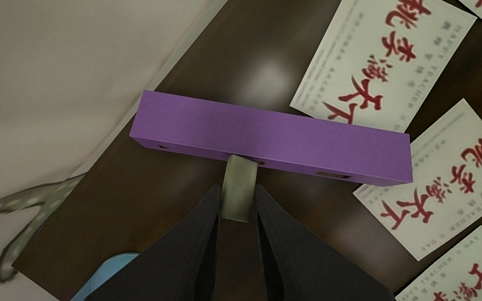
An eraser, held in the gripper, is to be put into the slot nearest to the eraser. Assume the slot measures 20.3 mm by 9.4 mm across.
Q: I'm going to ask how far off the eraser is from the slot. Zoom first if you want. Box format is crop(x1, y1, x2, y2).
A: crop(180, 130, 290, 240)
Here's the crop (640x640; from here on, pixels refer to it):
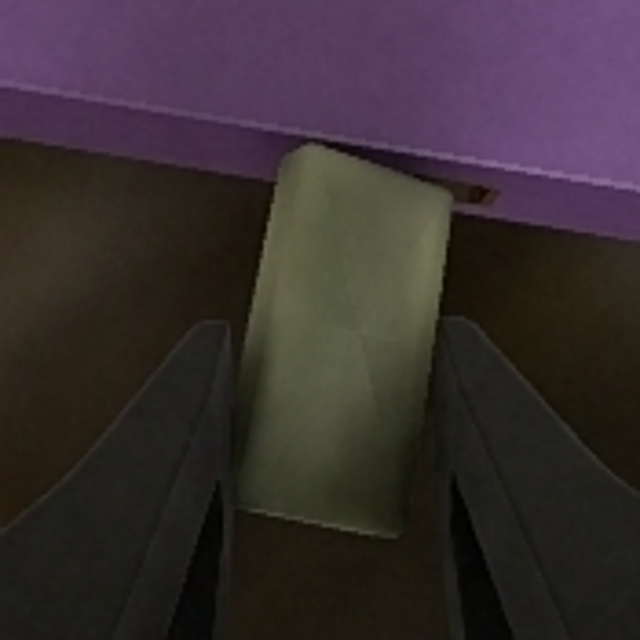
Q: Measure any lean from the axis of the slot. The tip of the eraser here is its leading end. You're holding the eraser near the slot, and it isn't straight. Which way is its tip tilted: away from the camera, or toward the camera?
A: away
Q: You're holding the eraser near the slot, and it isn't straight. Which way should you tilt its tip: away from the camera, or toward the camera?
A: toward
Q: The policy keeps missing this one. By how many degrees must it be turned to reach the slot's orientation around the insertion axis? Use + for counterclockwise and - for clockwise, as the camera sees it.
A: 24.4°
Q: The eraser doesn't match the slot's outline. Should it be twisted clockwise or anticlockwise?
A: anticlockwise
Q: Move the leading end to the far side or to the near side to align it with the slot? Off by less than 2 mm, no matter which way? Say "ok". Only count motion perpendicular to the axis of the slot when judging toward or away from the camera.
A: far side
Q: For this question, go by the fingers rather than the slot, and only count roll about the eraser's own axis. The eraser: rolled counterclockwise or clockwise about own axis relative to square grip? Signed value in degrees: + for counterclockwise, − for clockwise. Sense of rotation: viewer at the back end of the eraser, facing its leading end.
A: -27.5
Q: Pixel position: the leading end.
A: [369, 171]
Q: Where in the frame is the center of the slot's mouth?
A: [397, 182]
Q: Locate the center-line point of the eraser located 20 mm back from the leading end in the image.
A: [338, 355]
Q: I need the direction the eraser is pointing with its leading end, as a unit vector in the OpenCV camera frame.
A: [0.16, -0.91, 0.37]
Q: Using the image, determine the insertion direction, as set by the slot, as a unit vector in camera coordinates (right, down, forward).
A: [0.16, -0.95, 0.28]
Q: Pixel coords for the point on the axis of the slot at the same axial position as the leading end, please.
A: [395, 194]
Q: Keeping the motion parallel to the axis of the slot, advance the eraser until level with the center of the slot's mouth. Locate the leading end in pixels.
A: [371, 158]
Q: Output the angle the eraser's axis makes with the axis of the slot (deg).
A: 5.9°
